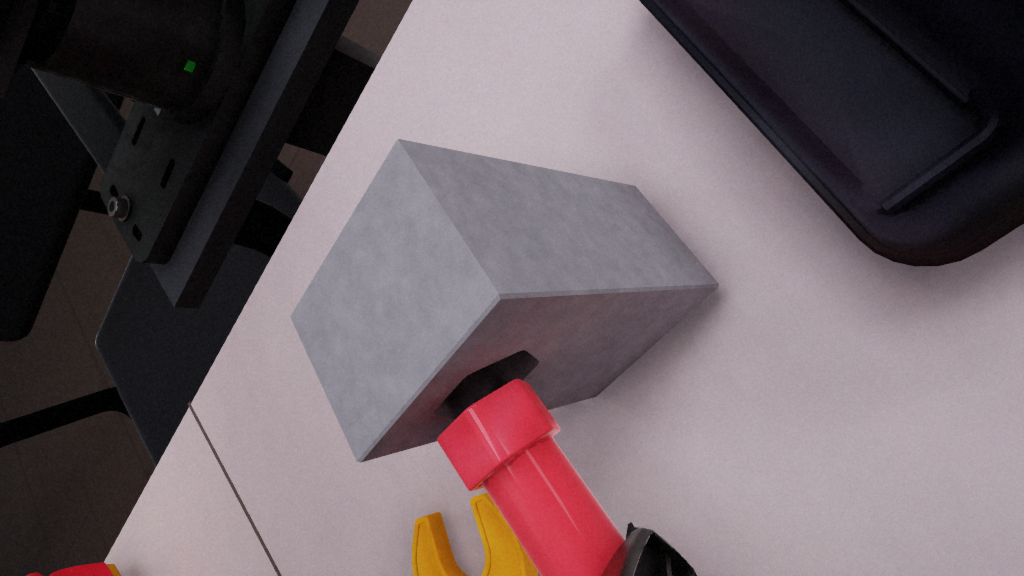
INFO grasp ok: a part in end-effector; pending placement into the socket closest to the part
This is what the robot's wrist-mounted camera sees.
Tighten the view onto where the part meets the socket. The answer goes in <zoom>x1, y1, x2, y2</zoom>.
<zoom>360, 266, 670, 576</zoom>
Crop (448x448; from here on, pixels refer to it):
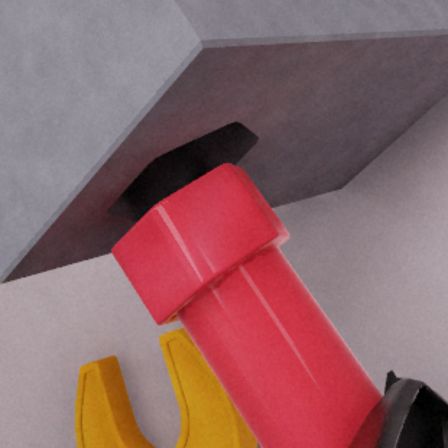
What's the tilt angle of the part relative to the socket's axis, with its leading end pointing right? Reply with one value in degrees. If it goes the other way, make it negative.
-4
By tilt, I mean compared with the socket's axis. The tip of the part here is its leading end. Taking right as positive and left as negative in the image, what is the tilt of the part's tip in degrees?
-4°
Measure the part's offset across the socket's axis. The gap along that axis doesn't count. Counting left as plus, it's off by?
3.0 mm
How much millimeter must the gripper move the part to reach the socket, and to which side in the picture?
3.0 mm to the right
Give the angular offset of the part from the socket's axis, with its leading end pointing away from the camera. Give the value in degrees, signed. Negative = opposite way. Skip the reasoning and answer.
-6
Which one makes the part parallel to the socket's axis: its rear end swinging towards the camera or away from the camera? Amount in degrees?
towards, 6 deg
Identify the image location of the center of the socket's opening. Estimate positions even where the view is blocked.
[186, 174]
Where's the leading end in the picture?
[178, 208]
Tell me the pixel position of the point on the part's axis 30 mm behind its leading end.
[318, 416]
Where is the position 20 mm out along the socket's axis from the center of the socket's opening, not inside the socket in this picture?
[266, 309]
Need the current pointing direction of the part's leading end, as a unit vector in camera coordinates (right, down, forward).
[-0.57, -0.76, 0.32]
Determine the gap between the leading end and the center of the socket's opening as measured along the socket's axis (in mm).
3.4 mm
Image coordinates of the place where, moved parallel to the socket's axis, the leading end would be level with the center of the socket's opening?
[165, 186]
